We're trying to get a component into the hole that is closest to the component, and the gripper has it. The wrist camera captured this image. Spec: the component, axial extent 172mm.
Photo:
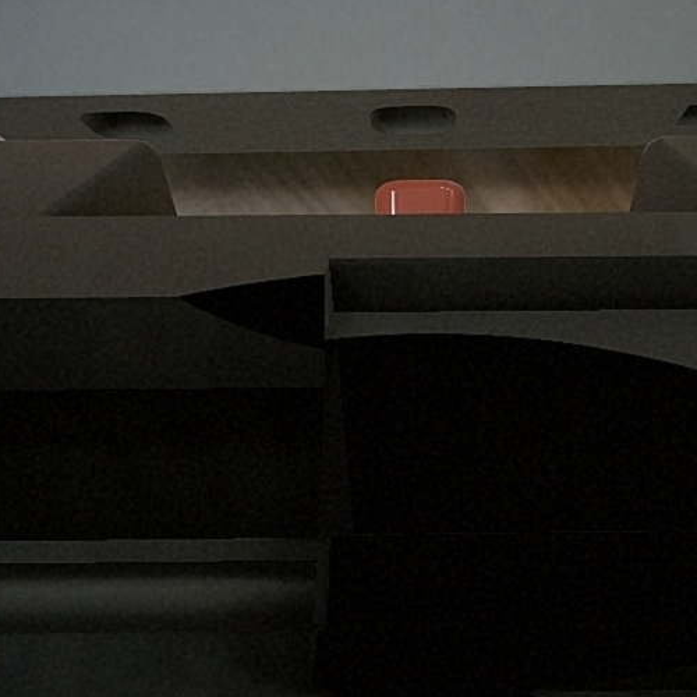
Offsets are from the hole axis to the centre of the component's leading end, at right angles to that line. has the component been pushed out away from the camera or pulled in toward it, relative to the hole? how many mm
pulled in toward the camera, 11.2 mm
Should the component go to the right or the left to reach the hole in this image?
The left
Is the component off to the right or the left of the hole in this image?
The right
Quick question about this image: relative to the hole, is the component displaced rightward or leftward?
It's displaced rightward.
